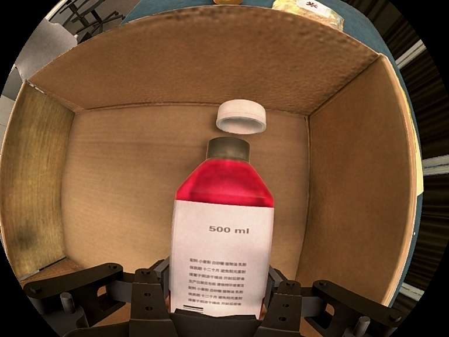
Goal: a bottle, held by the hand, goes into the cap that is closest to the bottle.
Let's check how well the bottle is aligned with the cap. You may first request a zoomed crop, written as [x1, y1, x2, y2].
[130, 80, 360, 310]
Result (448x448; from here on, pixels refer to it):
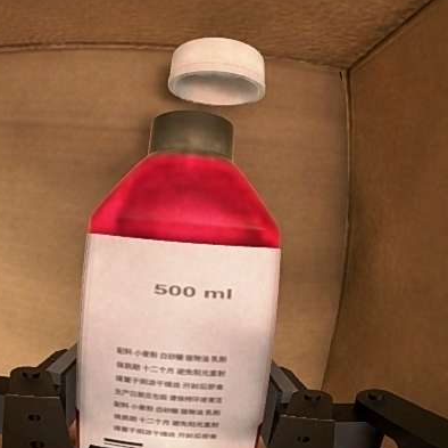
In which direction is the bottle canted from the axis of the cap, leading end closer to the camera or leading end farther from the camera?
farther
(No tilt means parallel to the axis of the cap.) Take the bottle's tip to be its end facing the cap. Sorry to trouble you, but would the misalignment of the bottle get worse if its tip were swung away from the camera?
Yes
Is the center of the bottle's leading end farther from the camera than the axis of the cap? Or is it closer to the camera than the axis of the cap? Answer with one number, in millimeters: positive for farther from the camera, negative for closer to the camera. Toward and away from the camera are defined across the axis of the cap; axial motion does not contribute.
+1
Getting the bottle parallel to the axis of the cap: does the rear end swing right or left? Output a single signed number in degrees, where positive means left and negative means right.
+1
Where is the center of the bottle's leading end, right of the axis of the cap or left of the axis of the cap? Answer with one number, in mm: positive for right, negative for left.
-9
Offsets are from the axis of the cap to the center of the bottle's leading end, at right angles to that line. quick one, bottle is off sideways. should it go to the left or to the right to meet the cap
to the right
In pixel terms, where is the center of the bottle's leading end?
[192, 128]
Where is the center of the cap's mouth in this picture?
[216, 91]
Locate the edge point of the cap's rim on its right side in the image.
[259, 95]
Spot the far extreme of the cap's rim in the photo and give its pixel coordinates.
[214, 104]
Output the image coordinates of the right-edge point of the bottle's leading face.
[233, 131]
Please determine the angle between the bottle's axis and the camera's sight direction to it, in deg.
67°
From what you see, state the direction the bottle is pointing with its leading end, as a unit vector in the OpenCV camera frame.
[0.08, -0.96, 0.27]
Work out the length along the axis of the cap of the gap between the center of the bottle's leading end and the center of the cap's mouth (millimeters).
17 mm
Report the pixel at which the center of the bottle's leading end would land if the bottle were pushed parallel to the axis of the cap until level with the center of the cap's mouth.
[196, 90]
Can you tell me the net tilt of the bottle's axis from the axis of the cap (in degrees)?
10°
